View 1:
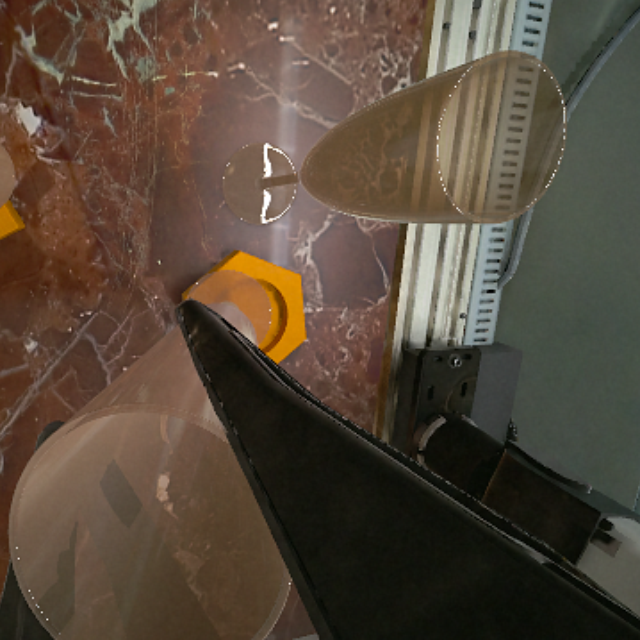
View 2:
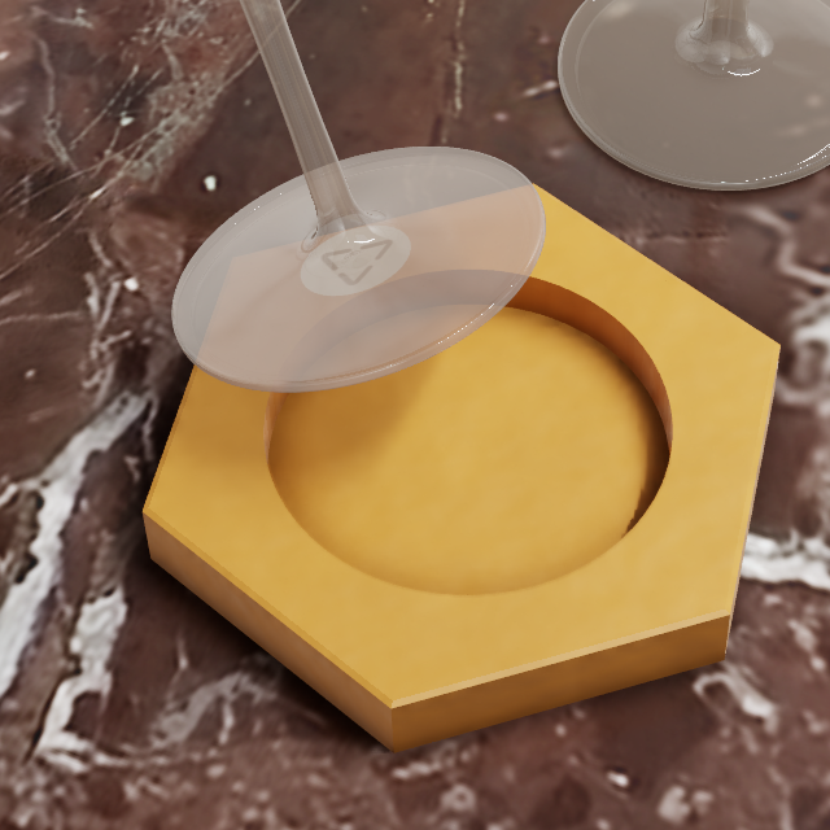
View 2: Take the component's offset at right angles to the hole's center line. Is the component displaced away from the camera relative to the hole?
Yes
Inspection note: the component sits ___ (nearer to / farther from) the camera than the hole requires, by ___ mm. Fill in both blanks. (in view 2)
Farther from, 21.5 mm
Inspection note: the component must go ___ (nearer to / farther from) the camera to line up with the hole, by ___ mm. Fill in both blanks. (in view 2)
Nearer to, 21.5 mm
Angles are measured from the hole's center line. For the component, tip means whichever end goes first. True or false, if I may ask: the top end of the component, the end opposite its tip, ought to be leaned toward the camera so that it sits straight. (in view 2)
True
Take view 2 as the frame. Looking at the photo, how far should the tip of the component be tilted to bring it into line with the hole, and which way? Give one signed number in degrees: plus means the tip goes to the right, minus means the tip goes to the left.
-14°
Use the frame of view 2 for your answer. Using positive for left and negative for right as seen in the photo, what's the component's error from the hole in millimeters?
+18.7 mm
